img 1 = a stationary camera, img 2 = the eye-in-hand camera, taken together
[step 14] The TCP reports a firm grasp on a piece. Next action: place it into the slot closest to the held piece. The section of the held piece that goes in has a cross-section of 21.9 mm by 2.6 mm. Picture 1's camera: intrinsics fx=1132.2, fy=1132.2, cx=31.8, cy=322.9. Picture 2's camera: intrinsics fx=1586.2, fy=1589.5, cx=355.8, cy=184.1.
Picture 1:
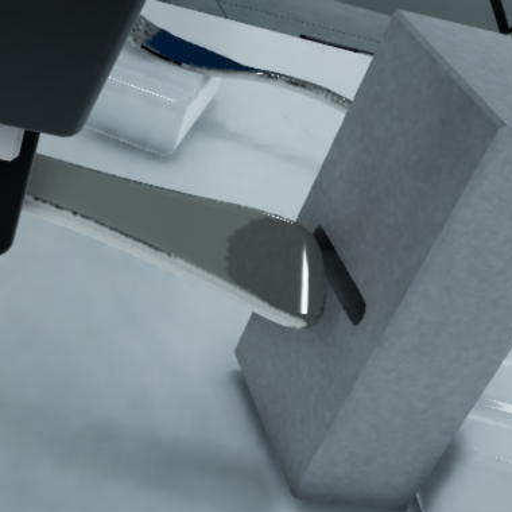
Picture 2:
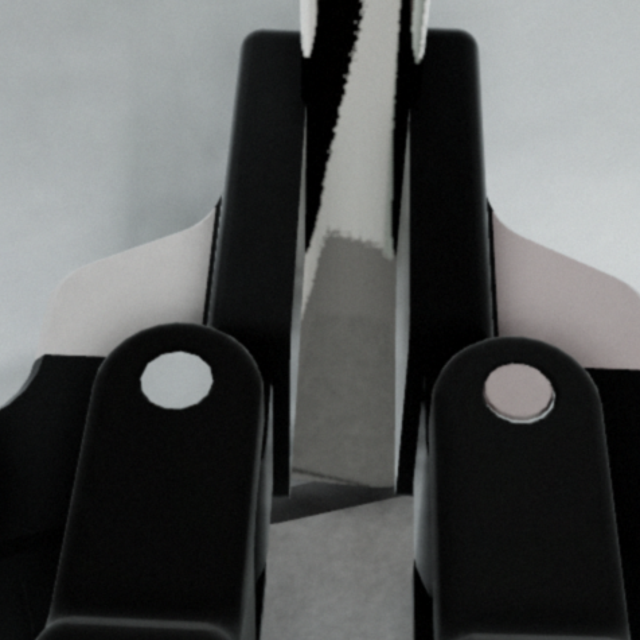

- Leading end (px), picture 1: (323, 283)
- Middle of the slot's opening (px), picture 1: (336, 273)
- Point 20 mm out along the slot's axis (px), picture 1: (220, 253)
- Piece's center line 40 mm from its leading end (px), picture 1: (83, 207)
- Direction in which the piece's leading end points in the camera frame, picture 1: [0.94, 0.28, 0.18]
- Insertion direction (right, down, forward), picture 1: [0.96, 0.14, 0.25]
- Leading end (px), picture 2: (326, 477)
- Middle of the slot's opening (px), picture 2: (347, 490)
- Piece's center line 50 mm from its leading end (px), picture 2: (334, 241)
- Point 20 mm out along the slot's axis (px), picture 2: (326, 404)
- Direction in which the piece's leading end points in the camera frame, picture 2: [-0.03, 0.60, 0.80]
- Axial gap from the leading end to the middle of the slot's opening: 3 mm
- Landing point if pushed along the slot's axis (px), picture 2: (329, 488)
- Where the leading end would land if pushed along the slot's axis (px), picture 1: (338, 286)

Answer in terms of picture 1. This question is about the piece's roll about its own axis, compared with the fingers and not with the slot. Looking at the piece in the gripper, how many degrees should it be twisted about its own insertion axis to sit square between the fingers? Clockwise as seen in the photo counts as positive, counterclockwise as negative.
-4.9°

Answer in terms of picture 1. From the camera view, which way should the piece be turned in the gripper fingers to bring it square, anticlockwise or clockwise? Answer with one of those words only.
anticlockwise

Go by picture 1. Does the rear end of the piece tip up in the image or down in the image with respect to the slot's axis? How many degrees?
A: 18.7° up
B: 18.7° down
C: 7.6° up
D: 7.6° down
C

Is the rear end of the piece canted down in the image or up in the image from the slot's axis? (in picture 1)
Up

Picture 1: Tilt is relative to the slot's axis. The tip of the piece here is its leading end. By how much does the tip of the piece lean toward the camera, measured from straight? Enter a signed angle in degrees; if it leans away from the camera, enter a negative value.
4.4°

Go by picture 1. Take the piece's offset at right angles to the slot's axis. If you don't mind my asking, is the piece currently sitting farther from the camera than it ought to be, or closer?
closer

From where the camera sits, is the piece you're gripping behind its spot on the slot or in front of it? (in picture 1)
In front

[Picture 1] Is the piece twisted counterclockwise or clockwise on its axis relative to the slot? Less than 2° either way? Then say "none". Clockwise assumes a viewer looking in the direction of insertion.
Clockwise

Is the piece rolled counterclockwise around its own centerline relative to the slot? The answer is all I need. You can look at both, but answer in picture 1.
No

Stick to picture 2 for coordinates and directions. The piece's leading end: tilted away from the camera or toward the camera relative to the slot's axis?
Away

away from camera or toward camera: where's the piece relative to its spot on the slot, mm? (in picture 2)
away from camera, 1 mm
